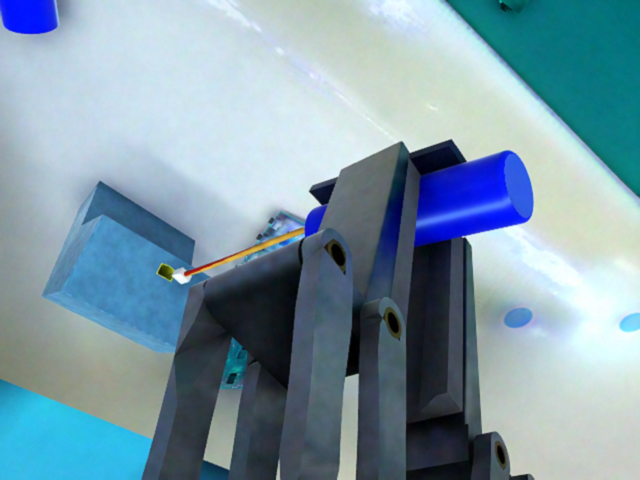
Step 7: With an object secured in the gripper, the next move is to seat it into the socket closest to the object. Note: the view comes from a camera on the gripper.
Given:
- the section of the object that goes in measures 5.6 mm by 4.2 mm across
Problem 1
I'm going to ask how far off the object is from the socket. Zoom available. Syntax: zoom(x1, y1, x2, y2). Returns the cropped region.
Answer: zoom(140, 230, 240, 330)
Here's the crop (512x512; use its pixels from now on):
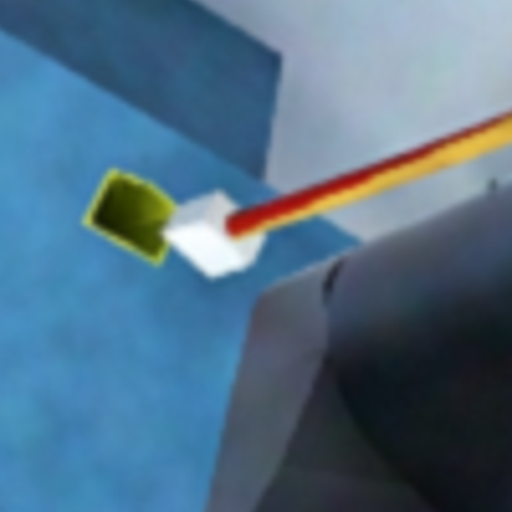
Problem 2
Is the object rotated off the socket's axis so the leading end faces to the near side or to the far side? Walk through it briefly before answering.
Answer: If it were straight, the object would be seen about 26° from end-on
It's seen about 37° from end-on
Its tail end leans 37 - 26 = 11° to the far side, so its leading end points to the near side
=> near side
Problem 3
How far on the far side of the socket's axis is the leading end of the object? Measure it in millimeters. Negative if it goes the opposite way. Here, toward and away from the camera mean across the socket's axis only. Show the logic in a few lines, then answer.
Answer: Leading end at (194, 239), socket at (135, 213)
Gap along the axis ≈ 5.5 mm
Pushed straight in, it lands at (164, 246)
Its miss has a component of 20.1 px to the far side
Scale that way ≈ 11.57 px/mm
Offset = 20.1 / 11.57 = 1.7 mm
=> +1.7
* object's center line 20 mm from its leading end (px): (354, 198)
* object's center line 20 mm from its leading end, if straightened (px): (311, 213)
